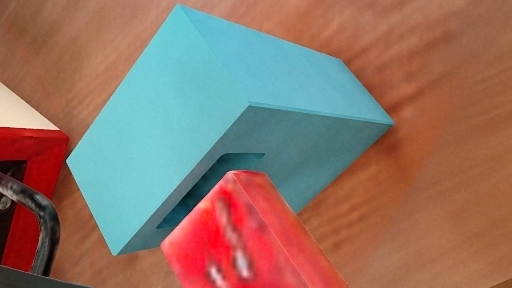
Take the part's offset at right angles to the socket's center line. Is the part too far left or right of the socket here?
left

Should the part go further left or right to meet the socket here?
right

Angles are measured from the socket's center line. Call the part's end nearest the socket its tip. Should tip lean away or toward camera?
toward

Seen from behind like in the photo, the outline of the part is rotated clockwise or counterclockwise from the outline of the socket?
clockwise

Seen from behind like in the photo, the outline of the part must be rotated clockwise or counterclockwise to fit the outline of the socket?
counterclockwise
